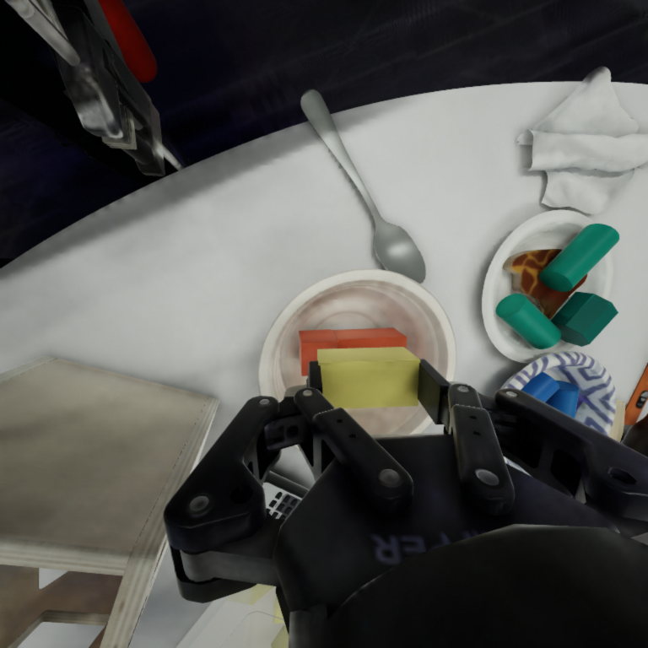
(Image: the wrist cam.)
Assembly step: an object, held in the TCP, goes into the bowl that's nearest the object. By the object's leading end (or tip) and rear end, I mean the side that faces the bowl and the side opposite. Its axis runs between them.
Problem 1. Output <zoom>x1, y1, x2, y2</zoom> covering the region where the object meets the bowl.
<zoom>170, 190, 490, 510</zoom>
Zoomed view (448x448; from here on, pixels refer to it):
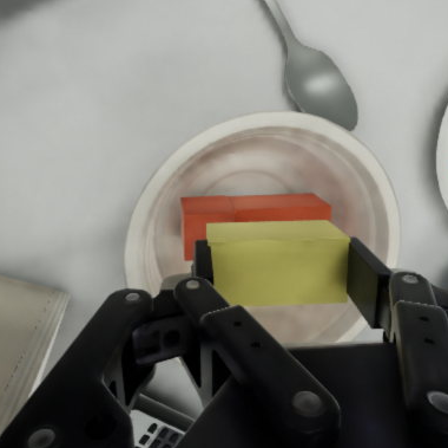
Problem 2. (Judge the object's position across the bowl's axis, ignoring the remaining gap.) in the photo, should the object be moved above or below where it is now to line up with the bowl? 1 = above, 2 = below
2
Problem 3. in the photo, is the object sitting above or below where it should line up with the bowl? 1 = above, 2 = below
1
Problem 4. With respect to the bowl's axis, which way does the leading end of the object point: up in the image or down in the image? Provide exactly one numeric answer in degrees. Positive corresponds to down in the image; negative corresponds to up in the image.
2
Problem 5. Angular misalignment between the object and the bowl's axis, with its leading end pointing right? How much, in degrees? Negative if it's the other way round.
7
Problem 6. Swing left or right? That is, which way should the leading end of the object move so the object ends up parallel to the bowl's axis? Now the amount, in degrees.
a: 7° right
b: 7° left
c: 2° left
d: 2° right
b
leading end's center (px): (266, 249)
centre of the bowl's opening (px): (271, 257)
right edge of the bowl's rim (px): (388, 248)
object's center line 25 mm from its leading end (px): (277, 269)
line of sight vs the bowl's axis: 29°
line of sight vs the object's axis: 22°
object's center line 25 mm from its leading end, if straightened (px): (284, 271)
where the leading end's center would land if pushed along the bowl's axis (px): (258, 239)
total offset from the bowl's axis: 0.013 m
